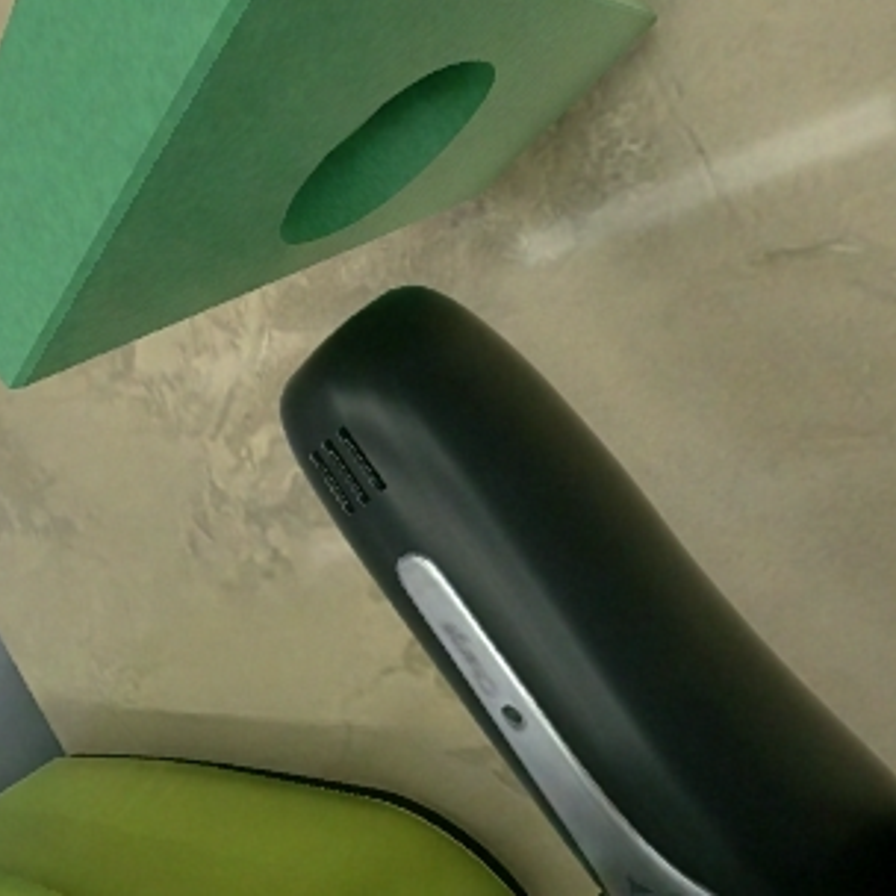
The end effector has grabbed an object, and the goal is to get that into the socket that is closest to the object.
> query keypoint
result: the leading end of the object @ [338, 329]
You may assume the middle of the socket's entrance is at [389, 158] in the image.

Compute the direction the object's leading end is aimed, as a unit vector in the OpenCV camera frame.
[-0.66, -0.75, 0.05]
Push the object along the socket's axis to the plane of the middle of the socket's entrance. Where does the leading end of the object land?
[285, 264]
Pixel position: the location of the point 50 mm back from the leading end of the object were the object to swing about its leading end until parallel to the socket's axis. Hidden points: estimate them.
[581, 627]
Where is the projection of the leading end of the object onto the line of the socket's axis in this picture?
[448, 228]
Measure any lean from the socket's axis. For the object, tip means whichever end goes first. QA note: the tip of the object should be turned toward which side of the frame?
Right
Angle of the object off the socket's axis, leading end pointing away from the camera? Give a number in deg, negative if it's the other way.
-1
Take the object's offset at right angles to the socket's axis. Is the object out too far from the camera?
Yes
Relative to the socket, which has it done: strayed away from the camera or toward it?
away
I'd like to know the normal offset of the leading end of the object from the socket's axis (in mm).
20 mm
